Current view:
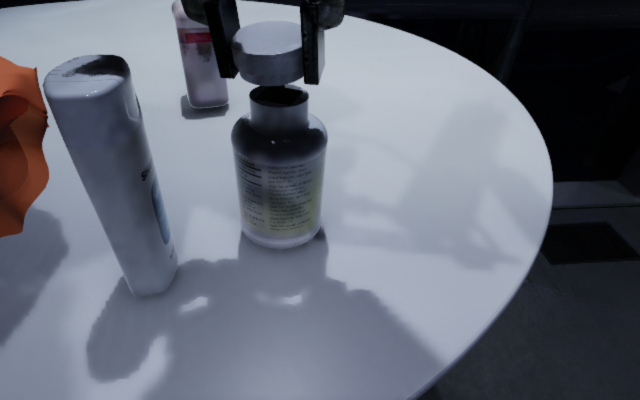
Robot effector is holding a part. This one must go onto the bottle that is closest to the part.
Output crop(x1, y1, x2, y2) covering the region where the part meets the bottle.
crop(200, 0, 310, 110)
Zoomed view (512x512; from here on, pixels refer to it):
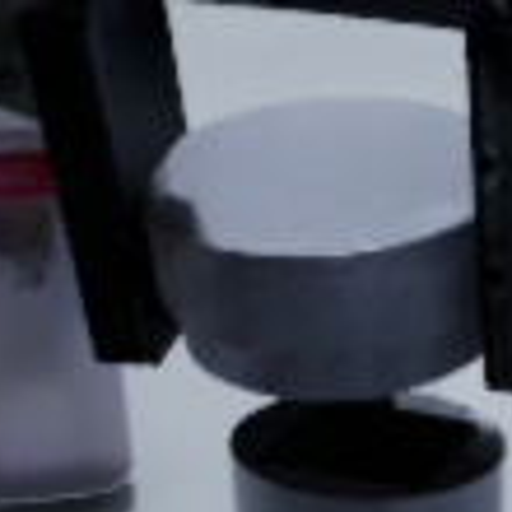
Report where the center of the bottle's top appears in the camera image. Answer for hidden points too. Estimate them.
(368, 440)
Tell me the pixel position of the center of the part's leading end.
(345, 316)
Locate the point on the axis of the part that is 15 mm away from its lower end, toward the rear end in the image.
(329, 183)
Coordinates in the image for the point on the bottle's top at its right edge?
(507, 442)
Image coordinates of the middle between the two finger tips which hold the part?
(346, 345)
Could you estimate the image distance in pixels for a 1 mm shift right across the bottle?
8.6
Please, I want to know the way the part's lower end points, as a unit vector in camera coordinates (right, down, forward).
[0.03, 0.68, 0.73]
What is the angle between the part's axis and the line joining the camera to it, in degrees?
63 deg
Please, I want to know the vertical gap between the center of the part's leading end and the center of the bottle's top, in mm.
13.8 mm
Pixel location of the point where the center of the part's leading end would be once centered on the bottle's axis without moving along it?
(366, 323)
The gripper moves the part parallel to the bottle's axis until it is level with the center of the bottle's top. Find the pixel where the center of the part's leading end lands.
(348, 433)
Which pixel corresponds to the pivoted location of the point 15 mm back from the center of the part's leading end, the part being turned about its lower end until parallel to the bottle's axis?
(342, 176)
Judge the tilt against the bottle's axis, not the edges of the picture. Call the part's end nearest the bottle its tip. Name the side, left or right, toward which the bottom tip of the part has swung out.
right
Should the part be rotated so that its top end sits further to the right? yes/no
yes
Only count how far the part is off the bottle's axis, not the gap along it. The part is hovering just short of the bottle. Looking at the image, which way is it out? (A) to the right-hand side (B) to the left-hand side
B
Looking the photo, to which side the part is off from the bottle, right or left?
Left
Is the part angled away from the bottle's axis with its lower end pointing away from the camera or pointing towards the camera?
away
